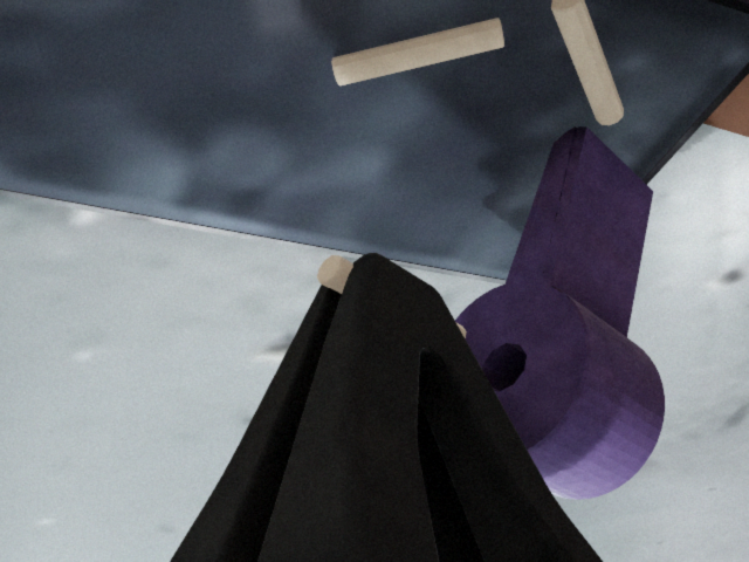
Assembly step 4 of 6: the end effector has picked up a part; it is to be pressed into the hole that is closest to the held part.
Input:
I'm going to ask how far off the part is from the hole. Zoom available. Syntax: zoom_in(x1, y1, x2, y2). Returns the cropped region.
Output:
zoom_in(290, 200, 650, 560)
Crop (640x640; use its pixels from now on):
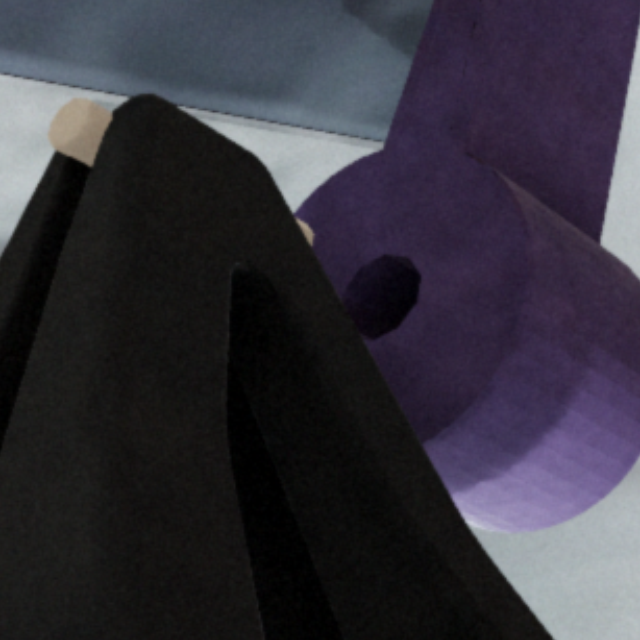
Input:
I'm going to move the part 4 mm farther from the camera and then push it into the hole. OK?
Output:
Yes. It's already straight, so go ahead.
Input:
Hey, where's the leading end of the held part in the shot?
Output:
[293, 246]
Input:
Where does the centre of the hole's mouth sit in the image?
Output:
[378, 297]
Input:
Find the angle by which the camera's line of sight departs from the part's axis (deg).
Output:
45
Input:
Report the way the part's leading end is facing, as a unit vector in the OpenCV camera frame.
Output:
[0.68, 0.39, 0.62]
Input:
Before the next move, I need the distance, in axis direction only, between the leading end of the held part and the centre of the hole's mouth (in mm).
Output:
17
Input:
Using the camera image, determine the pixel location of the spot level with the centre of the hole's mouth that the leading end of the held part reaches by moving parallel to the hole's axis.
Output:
[408, 312]
